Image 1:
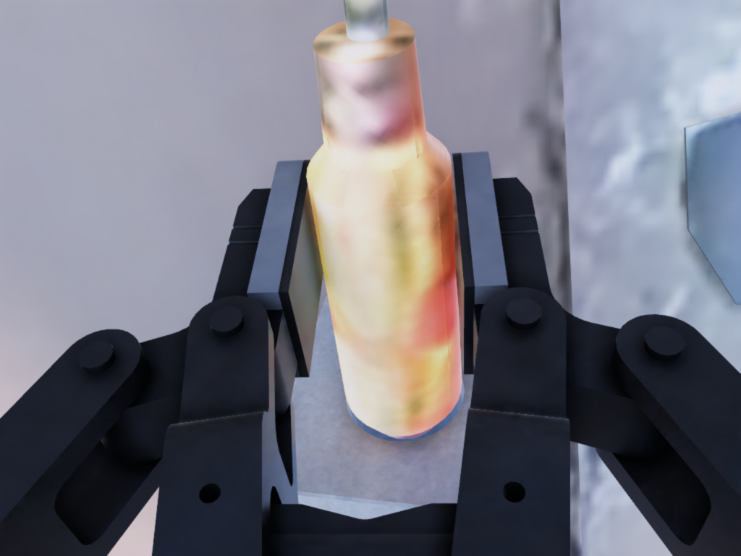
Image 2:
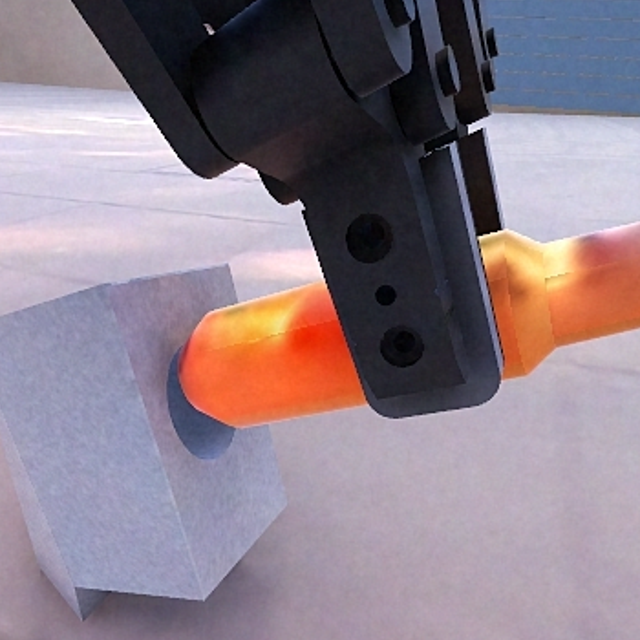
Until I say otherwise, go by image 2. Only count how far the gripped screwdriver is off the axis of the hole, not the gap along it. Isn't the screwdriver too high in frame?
Yes

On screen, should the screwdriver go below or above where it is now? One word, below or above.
below

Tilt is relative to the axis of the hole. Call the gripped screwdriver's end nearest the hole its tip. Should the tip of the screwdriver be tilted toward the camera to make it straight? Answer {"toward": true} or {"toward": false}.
{"toward": true}

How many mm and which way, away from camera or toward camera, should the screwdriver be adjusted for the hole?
3.0 mm away from the camera.

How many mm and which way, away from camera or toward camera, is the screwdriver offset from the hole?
3.0 mm toward the camera.

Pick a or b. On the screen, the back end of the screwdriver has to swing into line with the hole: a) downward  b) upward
a
